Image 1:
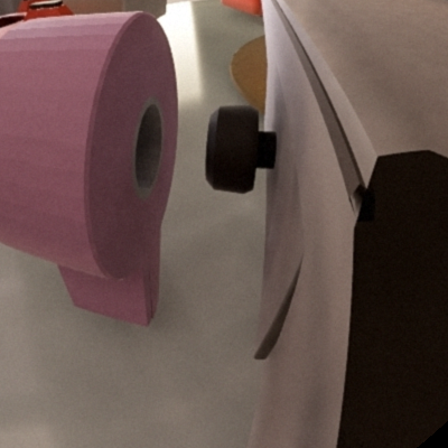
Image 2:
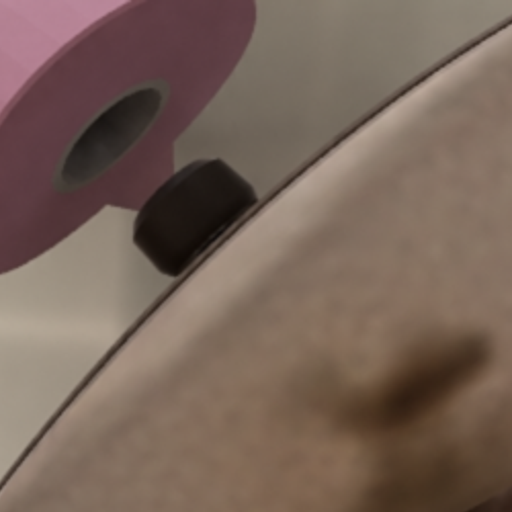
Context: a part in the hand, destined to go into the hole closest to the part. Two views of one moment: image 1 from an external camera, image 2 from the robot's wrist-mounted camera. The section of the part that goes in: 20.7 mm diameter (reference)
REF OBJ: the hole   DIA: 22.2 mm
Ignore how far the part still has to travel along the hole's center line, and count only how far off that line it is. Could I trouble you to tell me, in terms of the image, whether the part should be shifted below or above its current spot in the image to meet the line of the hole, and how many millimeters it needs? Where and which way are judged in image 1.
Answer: Below, 1.5 mm
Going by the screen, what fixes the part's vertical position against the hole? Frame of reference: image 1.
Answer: Bring it lower
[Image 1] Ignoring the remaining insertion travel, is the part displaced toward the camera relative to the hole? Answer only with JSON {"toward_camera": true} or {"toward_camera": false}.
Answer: {"toward_camera": true}
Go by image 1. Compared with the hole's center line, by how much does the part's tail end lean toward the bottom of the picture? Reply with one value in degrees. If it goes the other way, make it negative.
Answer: -0.5
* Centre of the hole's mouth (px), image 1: [150, 148]
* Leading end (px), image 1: [209, 147]
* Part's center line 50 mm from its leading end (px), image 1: [404, 151]
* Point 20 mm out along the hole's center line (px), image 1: [230, 154]
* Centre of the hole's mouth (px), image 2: [112, 137]
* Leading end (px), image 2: [168, 192]
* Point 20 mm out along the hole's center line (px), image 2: [193, 212]
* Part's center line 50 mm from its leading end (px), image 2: [369, 404]
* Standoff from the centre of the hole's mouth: 15.0 mm
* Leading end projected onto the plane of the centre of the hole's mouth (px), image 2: [107, 136]
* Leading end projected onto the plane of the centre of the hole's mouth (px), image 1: [149, 142]
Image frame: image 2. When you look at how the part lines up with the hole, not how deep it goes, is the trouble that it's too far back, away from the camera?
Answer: No
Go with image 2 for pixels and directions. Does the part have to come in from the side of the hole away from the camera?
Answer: No
